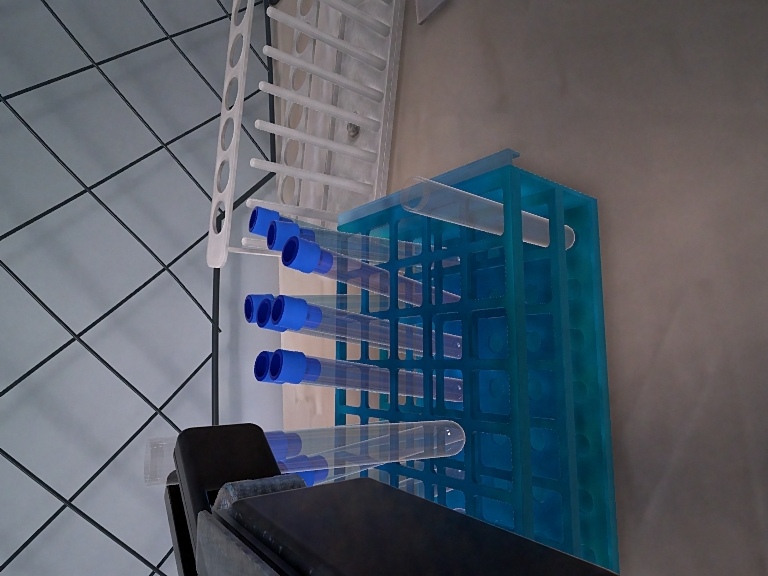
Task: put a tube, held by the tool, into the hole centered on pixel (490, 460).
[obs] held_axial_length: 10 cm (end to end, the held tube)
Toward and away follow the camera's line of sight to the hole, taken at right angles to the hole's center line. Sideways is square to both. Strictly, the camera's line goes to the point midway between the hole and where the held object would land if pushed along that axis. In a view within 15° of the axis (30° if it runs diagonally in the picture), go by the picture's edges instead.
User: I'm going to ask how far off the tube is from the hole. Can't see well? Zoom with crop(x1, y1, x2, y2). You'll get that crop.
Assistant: crop(340, 350, 540, 550)
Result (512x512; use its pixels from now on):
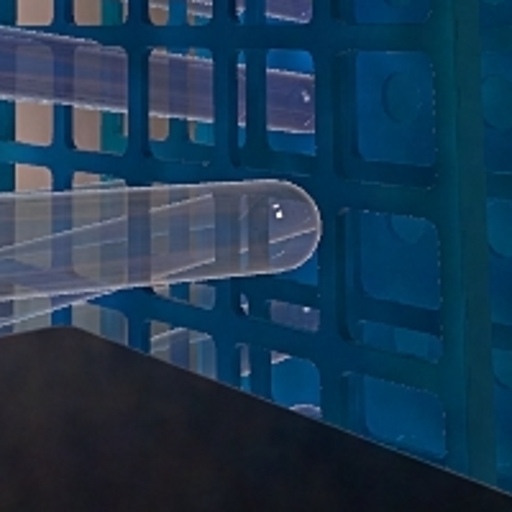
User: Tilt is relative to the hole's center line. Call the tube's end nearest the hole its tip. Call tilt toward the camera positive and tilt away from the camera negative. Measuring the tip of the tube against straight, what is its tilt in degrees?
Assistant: +8°
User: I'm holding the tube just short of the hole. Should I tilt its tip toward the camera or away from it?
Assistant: Away from the camera.
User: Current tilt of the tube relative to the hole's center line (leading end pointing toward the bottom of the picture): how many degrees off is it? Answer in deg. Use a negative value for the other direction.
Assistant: +3
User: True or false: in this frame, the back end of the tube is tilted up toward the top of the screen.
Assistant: True
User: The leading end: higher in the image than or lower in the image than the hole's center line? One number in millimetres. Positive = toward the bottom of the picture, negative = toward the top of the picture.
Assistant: -9
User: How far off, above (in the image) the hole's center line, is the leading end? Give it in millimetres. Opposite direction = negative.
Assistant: +9
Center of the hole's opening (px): [385, 282]
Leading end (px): [310, 222]
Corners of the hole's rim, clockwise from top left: [333, 206], [437, 221], [442, 366], [336, 340]
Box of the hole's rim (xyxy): [333, 206, 442, 366]
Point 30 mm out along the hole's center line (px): [232, 313]
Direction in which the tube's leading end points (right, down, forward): [0.85, 0.09, 0.51]
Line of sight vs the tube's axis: 50 degrees
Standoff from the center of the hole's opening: 13 mm
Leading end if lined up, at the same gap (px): [324, 295]
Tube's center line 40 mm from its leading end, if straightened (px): [78, 255]
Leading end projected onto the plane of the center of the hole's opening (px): [371, 213]
